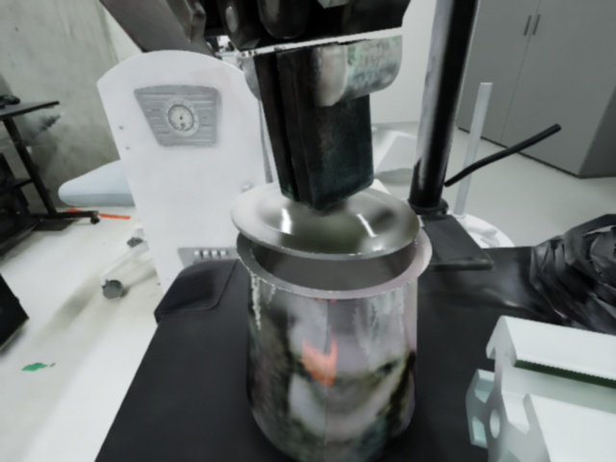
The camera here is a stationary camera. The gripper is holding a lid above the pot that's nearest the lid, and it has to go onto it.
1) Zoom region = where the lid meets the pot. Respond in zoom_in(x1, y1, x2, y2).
zoom_in(220, 50, 580, 410)
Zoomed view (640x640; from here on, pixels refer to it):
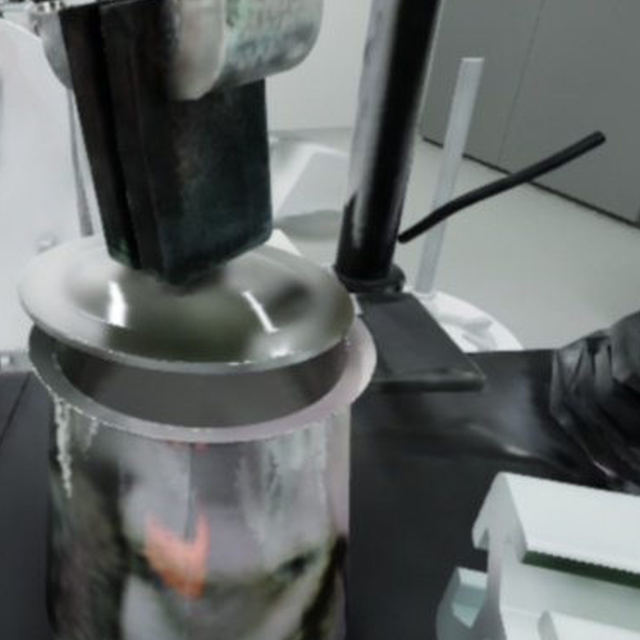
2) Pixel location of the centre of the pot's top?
(198, 325)
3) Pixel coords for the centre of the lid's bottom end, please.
(184, 288)
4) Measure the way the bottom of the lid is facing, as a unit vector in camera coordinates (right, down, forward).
[-0.05, 0.89, 0.45]
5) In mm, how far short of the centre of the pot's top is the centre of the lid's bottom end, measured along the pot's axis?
3.6 mm
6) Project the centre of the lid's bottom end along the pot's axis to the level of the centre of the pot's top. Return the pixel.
(184, 306)
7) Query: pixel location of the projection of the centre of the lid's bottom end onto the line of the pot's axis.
(198, 306)
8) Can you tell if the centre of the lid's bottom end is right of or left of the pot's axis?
left
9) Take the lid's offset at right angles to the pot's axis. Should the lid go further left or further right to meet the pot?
right
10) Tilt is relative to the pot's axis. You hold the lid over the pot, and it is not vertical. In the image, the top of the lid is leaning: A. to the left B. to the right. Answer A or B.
B
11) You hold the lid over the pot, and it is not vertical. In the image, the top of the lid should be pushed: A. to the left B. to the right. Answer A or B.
A
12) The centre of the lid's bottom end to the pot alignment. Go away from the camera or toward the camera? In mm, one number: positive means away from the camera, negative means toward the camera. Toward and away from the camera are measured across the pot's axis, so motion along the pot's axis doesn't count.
-6.6
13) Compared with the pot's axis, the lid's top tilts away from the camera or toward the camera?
away
